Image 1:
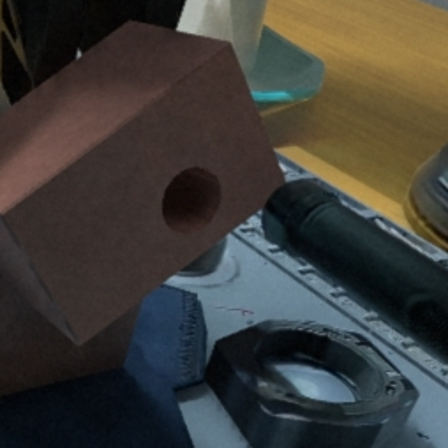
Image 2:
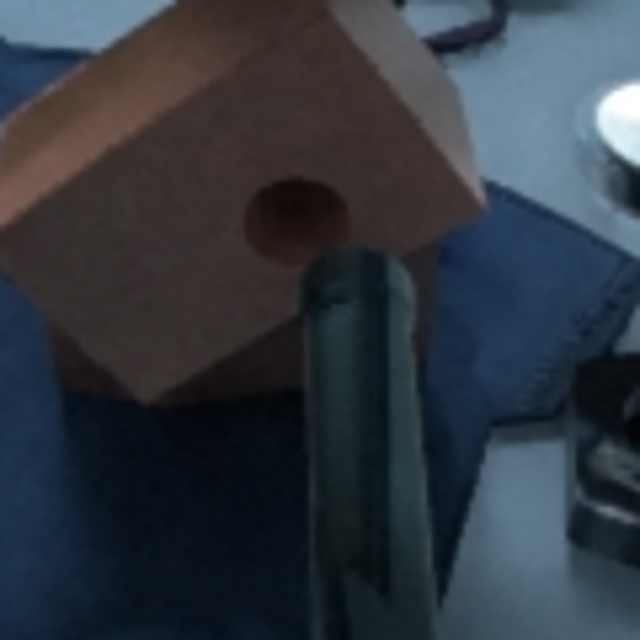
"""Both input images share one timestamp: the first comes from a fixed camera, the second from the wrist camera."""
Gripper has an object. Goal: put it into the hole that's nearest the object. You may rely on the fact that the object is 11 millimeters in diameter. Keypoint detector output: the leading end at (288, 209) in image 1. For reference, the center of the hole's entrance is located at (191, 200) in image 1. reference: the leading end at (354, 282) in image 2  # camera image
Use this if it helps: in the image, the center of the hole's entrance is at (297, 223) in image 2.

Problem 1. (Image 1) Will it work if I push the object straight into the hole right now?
No. Tilt the object's back end 7.4° toward the top of the picture and 2.9° to the near side, pivoting on its leading end. Move the object 0.0052 m toward the bottom of the picture and 0.0036 m to the near side. Then guide it straight in.
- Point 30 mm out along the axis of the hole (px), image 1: (305, 255)
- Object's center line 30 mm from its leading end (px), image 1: (426, 302)
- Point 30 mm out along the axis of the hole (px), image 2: (303, 375)
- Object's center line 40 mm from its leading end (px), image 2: (373, 586)
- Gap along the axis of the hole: 0.0184 m
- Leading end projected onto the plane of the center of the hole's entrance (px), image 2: (346, 196)
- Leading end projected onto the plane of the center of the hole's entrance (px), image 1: (220, 180)
